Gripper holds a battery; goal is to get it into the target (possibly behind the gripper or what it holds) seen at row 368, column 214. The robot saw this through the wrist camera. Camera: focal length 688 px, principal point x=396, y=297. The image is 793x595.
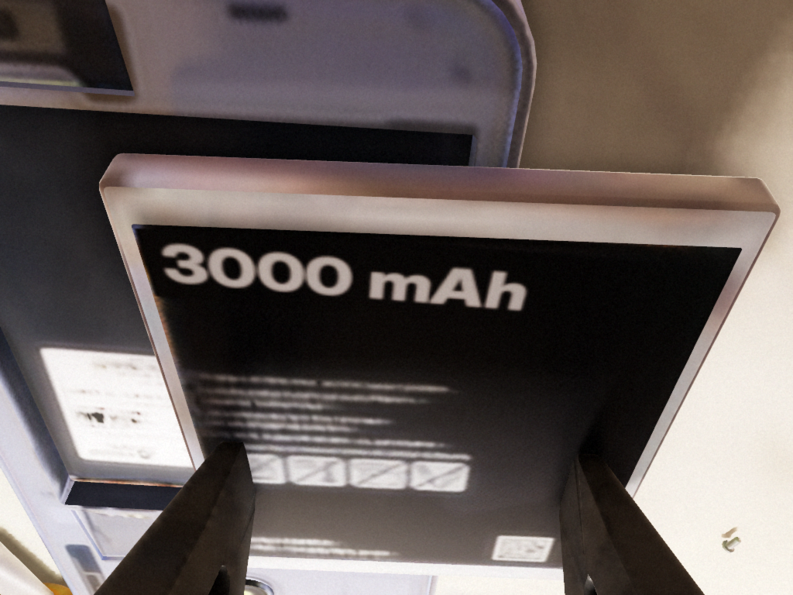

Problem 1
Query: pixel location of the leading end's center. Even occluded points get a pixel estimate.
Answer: x=419, y=412

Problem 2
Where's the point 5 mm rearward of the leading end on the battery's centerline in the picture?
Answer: x=418, y=443

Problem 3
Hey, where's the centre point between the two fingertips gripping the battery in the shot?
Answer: x=408, y=474

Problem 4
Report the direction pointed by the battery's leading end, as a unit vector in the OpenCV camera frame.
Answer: [0.03, -0.70, 0.72]

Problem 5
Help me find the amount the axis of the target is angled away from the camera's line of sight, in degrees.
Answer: 50°

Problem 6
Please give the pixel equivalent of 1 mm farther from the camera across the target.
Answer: 4.6

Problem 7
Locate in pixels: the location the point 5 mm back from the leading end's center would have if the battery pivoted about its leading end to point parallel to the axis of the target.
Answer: x=418, y=442

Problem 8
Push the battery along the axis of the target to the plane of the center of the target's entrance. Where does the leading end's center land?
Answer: x=419, y=373

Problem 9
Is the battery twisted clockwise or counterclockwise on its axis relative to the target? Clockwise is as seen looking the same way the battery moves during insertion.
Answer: Counterclockwise

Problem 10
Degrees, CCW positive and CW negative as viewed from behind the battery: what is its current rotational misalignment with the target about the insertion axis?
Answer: 2°

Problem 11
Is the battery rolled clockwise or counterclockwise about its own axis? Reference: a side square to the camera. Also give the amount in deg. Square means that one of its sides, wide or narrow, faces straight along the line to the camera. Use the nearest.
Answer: Clockwise, 2°

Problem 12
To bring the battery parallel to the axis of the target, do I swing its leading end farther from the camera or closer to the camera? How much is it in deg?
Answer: Farther, 3°

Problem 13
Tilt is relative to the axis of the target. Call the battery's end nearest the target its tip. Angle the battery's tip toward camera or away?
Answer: away

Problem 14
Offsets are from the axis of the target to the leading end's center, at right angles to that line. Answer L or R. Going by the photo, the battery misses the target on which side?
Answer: R

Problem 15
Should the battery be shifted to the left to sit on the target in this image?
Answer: Yes

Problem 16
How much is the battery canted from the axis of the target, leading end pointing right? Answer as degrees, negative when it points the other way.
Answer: 0
